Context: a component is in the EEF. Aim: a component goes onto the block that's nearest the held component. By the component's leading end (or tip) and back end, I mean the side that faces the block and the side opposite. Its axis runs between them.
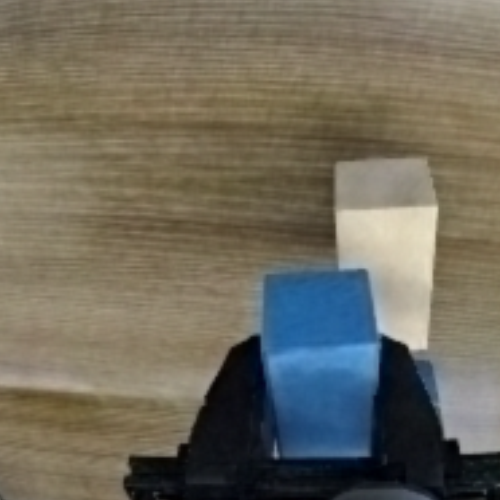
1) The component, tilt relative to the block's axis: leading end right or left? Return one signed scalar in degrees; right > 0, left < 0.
-1.2

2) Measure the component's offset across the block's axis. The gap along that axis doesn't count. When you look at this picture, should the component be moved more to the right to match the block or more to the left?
right

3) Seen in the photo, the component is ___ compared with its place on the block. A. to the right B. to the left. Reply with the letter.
B

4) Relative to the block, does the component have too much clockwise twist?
Yes.

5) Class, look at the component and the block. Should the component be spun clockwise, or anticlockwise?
anticlockwise

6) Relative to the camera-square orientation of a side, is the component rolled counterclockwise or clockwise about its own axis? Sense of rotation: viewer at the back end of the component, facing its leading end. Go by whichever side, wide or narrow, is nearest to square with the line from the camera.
counterclockwise

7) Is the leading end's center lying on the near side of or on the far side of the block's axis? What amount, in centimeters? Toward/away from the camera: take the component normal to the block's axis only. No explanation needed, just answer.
0.74 cm to the far side

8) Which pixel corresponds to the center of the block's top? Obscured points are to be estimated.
(386, 288)

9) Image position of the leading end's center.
(319, 343)

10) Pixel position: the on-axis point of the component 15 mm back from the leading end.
(319, 380)

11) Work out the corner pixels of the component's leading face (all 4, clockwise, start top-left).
(263, 269), (368, 266), (363, 401), (280, 403)

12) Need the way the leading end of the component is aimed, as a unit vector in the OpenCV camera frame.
[-0.05, -0.71, 0.70]

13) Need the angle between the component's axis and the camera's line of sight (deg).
46.7

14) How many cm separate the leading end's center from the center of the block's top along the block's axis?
1.62 cm

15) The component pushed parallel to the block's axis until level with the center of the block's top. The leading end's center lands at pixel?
(320, 307)

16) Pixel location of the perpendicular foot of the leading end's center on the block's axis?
(389, 324)
